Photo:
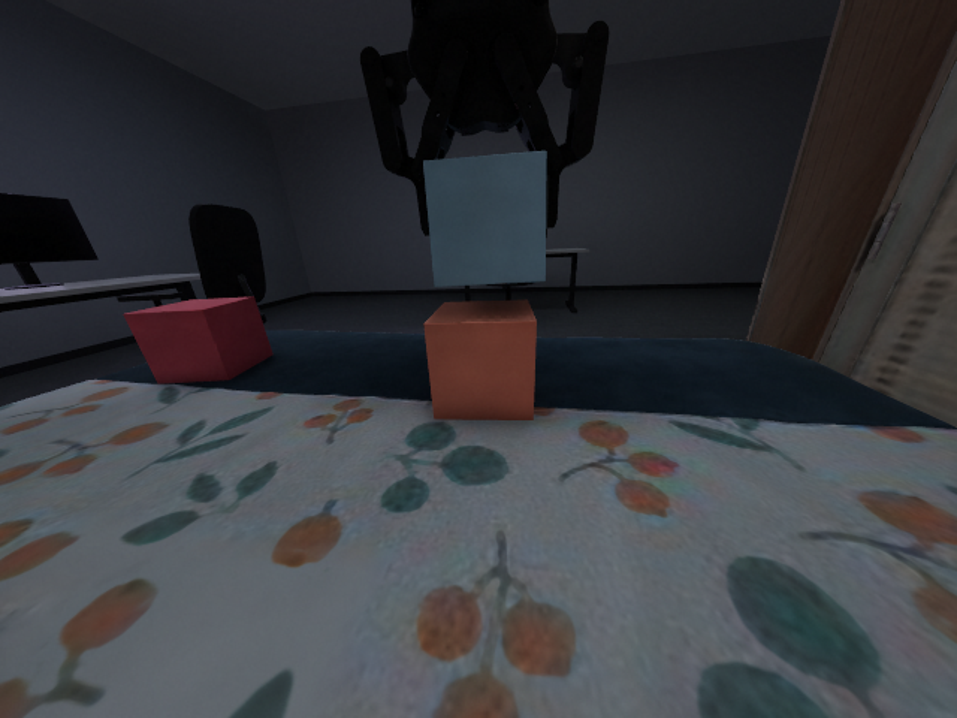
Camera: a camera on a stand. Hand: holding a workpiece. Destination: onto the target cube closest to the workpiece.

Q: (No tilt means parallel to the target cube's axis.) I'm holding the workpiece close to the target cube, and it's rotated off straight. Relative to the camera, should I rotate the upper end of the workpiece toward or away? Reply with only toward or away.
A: toward

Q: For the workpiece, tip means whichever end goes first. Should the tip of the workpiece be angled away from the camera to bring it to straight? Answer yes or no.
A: yes

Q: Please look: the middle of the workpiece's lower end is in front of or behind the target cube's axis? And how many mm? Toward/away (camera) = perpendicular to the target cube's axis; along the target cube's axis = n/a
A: Unclear from this view: somewhere between 6.0 mm in front and 15.0 mm behind. I'd look again from closer, or from another side.

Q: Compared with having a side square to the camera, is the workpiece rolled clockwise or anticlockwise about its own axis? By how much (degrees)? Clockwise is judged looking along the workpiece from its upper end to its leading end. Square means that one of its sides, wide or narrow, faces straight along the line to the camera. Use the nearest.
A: Clockwise, 1 deg

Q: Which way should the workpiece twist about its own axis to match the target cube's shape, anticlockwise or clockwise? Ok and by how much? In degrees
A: Clockwise, 1 deg
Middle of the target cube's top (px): [482, 309]
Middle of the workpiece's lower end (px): [490, 284]
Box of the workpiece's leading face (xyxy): [434, 281, 545, 287]
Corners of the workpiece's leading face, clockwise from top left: [434, 287], [451, 286], [532, 281], [545, 281]
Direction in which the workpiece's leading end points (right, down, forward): [0.05, 0.97, 0.25]
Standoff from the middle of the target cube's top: 16.2 mm
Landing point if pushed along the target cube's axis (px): [491, 306]
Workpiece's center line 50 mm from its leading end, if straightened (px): [488, 208]
